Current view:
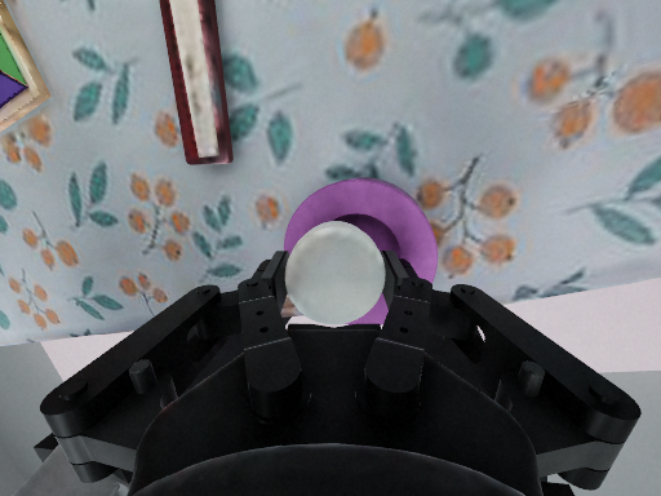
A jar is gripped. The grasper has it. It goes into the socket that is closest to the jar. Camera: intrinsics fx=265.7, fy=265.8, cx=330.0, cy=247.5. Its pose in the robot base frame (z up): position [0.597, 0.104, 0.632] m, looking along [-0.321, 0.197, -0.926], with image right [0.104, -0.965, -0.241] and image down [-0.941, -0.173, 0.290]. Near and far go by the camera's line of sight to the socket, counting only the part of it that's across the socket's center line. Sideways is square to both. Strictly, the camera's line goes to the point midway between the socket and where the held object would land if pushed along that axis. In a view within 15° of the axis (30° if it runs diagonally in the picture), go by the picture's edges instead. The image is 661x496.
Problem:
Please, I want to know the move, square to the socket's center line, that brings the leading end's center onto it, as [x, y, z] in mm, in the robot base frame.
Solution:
[1.1, -12.2, 0.0]
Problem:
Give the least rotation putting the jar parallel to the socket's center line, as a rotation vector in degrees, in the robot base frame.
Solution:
[-12, -2, 0]
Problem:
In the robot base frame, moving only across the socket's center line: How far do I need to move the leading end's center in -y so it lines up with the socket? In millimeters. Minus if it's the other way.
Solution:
12.2
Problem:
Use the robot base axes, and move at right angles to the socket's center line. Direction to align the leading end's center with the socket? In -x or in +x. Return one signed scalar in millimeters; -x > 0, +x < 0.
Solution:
-1.1
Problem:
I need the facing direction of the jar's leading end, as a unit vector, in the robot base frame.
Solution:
[-0.04, 0.21, -0.98]
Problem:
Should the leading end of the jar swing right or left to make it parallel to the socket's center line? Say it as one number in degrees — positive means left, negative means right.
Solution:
-10.7
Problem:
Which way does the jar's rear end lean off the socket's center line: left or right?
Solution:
Right
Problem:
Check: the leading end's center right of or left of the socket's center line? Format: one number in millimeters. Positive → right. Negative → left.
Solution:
-11.0
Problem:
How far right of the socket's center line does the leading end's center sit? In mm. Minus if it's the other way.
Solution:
-11.0
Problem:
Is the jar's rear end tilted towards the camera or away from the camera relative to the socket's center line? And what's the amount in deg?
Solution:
Towards, 6.4°
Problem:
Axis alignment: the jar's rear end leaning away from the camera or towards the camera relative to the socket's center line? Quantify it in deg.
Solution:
Towards, 6.4°
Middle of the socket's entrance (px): (355, 259)
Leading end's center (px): (334, 261)
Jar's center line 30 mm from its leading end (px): (333, 279)
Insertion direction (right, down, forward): [0.24, -0.29, 0.93]
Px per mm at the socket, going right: 1.5
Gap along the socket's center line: 6.9 mm
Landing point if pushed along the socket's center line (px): (336, 257)
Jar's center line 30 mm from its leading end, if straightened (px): (321, 280)
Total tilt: 12.5°
